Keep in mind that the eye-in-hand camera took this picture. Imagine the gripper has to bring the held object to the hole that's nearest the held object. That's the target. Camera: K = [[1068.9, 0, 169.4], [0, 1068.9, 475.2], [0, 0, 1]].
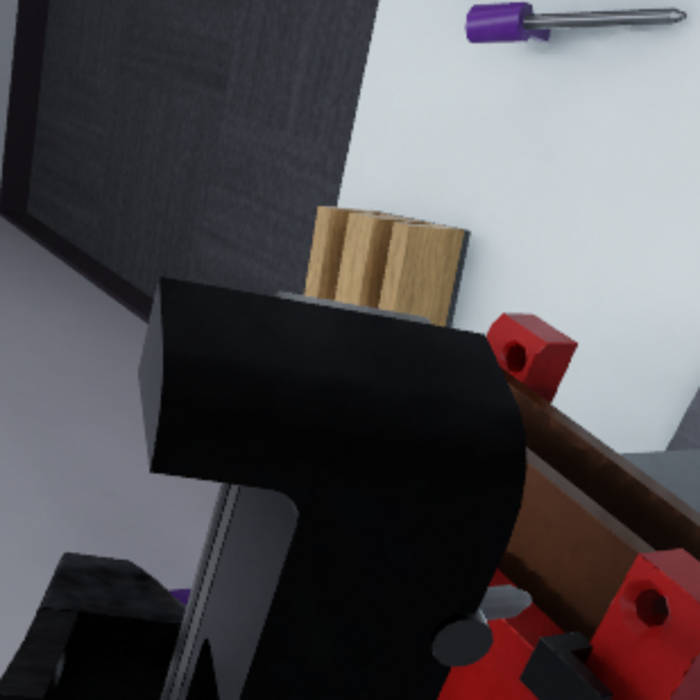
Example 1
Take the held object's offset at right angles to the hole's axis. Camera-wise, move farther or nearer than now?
Nearer

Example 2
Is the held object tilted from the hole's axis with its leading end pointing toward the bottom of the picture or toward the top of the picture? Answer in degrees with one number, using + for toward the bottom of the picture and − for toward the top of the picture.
1
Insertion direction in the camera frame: [0.88, -0.05, 0.47]
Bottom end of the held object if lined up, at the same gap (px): (542, 625)

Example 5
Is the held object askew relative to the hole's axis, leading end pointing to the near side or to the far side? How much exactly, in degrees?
Near side, 1°
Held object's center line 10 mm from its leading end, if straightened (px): (488, 604)
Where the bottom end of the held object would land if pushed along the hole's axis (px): (630, 584)
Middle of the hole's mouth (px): (644, 609)
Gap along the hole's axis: 28.2 mm
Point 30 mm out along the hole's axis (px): (535, 626)
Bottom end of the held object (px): (528, 598)
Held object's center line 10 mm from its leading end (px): (488, 603)
